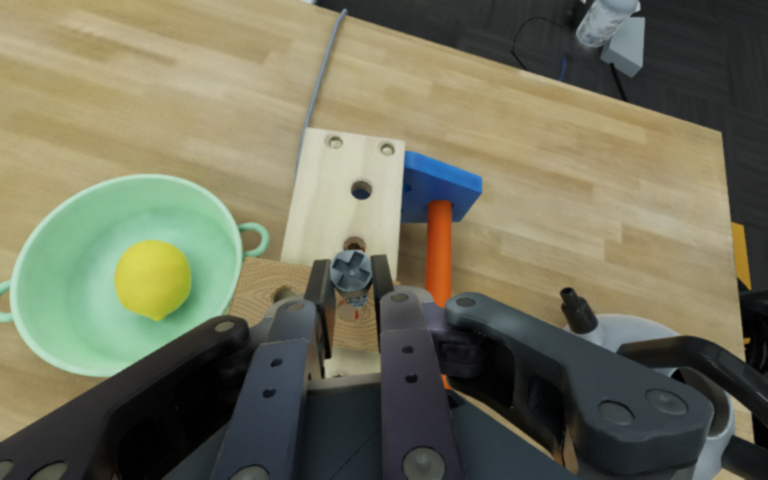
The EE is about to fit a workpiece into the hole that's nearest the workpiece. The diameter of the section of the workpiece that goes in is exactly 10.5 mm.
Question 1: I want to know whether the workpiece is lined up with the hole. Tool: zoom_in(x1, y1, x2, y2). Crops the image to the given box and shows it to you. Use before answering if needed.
zoom_in(310, 260, 410, 360)
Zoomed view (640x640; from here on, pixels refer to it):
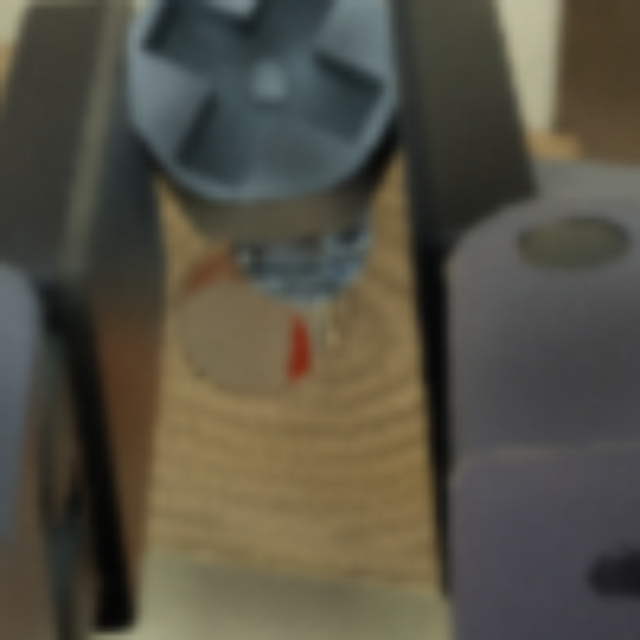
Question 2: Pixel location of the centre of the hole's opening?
(254, 313)
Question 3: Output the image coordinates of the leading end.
(307, 256)
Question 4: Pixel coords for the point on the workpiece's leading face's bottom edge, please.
(305, 307)
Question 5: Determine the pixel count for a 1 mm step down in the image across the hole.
11.7
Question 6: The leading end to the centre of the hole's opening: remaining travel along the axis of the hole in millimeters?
Can't tell exactly when looking along the axis: probably 7 to 28 mm. A side view would help.
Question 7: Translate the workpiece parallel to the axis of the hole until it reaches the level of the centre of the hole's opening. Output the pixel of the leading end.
(300, 283)
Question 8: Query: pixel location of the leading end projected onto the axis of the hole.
(258, 287)
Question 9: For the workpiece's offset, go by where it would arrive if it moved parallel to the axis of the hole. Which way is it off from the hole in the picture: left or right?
Right
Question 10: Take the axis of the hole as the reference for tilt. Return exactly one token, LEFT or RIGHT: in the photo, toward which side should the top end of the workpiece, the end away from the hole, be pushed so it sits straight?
RIGHT
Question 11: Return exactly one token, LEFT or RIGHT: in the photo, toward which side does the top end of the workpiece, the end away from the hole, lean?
LEFT
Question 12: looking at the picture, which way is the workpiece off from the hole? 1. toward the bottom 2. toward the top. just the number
2
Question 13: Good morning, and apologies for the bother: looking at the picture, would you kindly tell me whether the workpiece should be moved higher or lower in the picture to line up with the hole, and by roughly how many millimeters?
Lower, by 2.6 mm
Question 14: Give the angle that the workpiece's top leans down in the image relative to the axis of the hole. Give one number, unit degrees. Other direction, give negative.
0
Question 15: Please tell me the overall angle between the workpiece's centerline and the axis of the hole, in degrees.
6°
